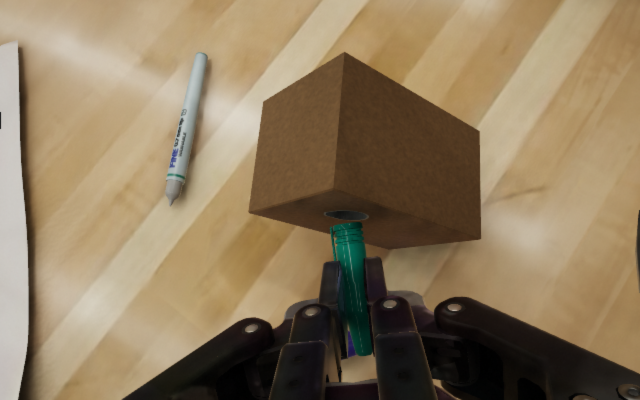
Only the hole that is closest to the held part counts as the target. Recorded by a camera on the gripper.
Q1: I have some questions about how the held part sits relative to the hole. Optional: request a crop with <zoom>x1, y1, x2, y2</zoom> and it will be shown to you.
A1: <zoom>250, 140, 440, 330</zoom>
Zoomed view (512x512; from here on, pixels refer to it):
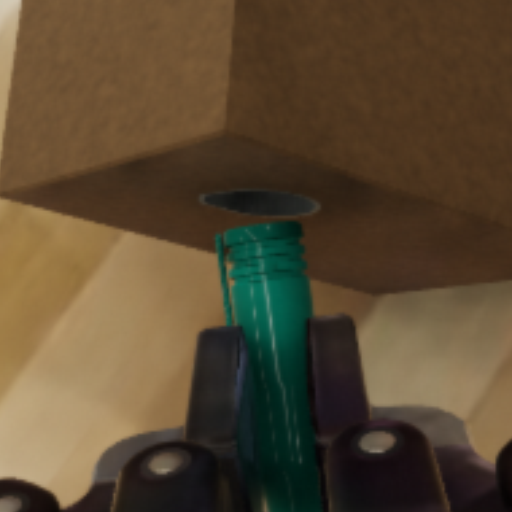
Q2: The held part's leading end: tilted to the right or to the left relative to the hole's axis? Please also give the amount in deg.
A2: left, 12.4 degrees
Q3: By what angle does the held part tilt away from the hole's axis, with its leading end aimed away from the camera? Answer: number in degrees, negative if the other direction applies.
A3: -8.7
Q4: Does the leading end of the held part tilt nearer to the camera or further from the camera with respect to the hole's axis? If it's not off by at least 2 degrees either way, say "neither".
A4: nearer
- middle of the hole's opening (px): (258,203)
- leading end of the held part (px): (257,227)
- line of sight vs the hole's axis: 75.4 degrees
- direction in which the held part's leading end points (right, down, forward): [-0.14, -0.98, 0.14]
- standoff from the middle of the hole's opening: 4 mm
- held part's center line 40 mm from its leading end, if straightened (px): (237,499)
